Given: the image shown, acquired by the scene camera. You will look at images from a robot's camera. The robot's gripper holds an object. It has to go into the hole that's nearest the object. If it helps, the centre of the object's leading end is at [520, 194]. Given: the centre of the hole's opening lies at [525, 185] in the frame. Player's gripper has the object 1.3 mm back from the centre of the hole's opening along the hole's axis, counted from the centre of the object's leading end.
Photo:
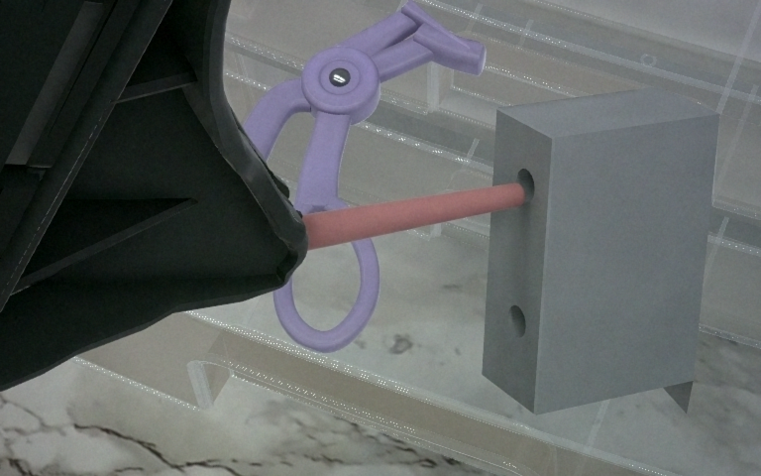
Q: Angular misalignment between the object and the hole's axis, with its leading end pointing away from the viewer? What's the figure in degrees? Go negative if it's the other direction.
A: 3

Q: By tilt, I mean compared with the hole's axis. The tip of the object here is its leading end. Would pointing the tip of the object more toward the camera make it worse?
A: No

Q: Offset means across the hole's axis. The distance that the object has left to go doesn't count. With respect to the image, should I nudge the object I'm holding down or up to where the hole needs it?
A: up

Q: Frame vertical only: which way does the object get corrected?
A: Toward the top

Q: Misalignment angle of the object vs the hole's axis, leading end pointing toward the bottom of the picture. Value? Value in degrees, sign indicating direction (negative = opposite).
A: -1

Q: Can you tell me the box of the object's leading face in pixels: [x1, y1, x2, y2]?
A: [513, 182, 527, 205]

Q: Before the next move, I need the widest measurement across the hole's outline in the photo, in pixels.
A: 34

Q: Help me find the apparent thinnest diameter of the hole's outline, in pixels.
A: 18

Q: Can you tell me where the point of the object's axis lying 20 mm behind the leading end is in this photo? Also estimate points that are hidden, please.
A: [435, 209]

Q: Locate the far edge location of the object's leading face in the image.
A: [513, 195]

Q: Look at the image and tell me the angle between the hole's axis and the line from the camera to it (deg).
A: 59

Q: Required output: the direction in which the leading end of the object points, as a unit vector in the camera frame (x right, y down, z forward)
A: [0.85, -0.16, 0.50]

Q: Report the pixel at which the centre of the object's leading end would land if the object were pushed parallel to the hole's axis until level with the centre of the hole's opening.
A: [526, 193]

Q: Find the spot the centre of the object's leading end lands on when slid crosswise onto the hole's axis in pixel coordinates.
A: [519, 186]
